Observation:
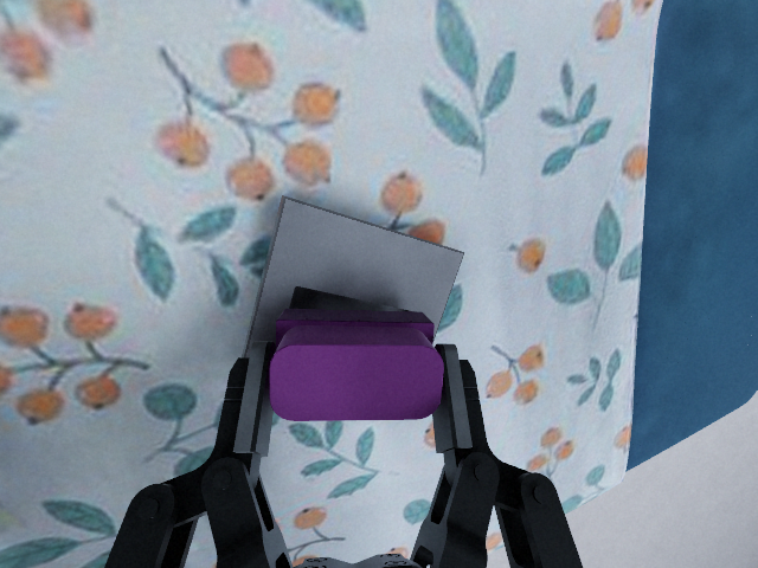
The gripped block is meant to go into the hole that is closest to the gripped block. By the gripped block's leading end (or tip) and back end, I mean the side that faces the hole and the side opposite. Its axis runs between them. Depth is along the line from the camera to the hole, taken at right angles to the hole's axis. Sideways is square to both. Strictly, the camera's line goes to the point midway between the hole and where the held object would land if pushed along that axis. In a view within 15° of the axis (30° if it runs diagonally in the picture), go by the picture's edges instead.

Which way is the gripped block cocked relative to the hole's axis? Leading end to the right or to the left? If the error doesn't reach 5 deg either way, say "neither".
right
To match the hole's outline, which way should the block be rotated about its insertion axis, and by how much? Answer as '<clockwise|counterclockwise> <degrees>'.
clockwise 13.6
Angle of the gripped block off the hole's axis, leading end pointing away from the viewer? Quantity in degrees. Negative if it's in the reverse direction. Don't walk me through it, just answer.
10.7
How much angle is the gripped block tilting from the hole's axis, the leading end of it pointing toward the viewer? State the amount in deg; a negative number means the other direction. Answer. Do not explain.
-10.7
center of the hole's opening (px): (353, 333)
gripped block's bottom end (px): (354, 343)
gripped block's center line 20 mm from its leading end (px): (355, 360)
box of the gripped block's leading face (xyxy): [283, 308, 423, 376]
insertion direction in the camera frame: [-0.31, -0.25, 0.92]
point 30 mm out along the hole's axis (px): (370, 361)
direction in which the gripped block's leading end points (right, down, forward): [-0.11, -0.16, 0.98]
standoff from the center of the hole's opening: 10.2 mm
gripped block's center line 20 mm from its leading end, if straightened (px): (365, 364)
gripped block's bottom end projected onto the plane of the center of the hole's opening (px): (349, 335)
